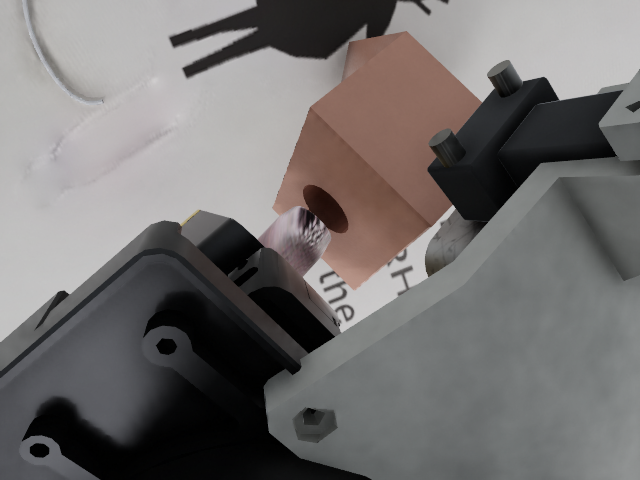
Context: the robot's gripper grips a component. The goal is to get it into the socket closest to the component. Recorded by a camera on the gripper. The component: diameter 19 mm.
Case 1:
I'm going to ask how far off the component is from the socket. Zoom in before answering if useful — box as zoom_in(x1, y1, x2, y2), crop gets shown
zoom_in(280, 150, 390, 260)
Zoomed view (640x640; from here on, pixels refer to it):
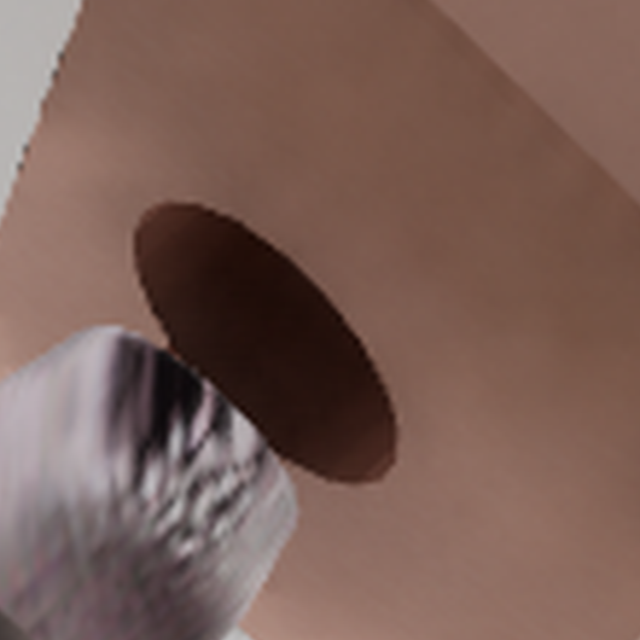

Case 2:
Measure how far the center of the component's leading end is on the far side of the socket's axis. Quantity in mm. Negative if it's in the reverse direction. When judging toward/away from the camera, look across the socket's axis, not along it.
0

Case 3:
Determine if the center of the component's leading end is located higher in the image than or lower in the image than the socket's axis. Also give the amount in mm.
0 mm

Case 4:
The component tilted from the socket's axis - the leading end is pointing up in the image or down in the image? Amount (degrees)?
5 degrees up

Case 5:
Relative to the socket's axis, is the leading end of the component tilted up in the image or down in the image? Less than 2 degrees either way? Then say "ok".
Up

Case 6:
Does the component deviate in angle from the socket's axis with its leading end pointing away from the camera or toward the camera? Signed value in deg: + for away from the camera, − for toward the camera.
-9

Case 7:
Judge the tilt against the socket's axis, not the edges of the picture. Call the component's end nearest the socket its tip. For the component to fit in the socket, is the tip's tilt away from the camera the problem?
No
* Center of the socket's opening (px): (263, 346)
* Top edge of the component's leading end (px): (110, 310)
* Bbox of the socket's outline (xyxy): [133, 202, 398, 484]
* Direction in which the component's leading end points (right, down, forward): [0.66, -0.72, 0.22]
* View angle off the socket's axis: 65 degrees
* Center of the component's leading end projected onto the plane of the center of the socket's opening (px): (269, 351)
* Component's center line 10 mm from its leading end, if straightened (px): (88, 516)
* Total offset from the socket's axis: 1 mm
